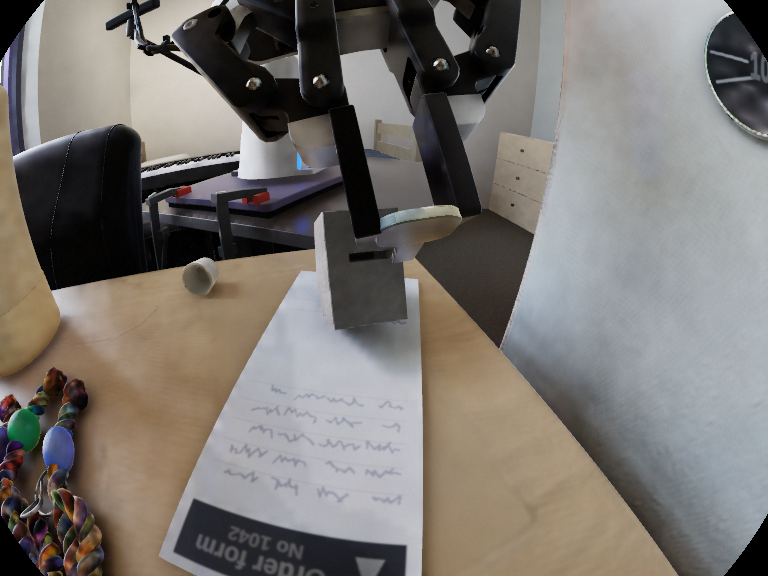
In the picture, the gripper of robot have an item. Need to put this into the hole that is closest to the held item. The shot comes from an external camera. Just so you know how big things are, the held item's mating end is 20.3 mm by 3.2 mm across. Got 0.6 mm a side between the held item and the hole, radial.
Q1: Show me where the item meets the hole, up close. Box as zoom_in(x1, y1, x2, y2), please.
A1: zoom_in(340, 120, 590, 370)
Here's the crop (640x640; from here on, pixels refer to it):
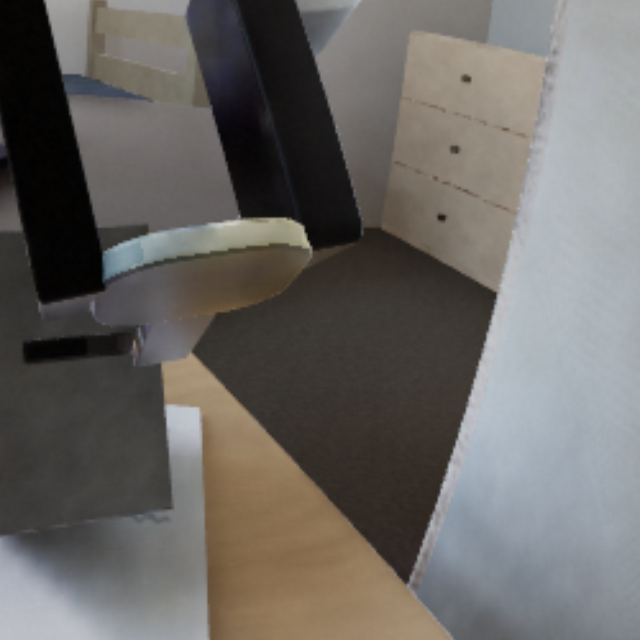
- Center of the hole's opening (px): (79, 347)
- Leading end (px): (159, 353)
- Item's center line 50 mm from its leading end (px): (205, 250)
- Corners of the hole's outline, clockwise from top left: (22, 341), (131, 331), (133, 353), (24, 364)
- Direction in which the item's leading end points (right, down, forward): [-0.03, 0.10, 0.99]
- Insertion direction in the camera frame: [-0.31, -0.08, 0.95]
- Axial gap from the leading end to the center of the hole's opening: 27.1 mm
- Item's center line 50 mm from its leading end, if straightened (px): (338, 351)
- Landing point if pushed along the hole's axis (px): (107, 354)

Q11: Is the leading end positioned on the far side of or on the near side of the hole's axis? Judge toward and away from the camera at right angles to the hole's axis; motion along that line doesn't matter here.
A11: Far side

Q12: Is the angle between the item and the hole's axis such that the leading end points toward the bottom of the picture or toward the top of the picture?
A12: Down

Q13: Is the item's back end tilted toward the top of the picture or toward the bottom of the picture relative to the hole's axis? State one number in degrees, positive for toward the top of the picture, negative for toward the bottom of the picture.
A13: 11.7

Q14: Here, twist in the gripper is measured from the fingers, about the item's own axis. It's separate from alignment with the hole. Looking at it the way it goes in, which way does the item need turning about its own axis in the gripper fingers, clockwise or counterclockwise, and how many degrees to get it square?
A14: 2.7° counterclockwise

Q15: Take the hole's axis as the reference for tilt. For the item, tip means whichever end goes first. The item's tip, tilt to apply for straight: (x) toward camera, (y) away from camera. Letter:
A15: x

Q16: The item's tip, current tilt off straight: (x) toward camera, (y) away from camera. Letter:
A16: y

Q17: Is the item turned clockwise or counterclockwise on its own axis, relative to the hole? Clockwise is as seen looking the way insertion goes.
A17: Counterclockwise

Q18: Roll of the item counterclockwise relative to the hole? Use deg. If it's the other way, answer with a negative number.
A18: 3.0
